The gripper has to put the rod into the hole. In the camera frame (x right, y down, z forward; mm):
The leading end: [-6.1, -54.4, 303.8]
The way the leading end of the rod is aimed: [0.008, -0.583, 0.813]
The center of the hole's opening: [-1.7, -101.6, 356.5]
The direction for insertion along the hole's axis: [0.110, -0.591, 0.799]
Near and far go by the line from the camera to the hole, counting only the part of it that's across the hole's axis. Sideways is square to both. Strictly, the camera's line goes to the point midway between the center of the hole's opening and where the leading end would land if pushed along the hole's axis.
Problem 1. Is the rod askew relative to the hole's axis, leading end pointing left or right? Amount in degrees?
5° left

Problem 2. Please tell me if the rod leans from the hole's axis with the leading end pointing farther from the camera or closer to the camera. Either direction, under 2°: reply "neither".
farther

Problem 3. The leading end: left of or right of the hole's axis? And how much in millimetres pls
5.0 mm right

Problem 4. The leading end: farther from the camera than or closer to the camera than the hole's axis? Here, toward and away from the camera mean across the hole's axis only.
farther
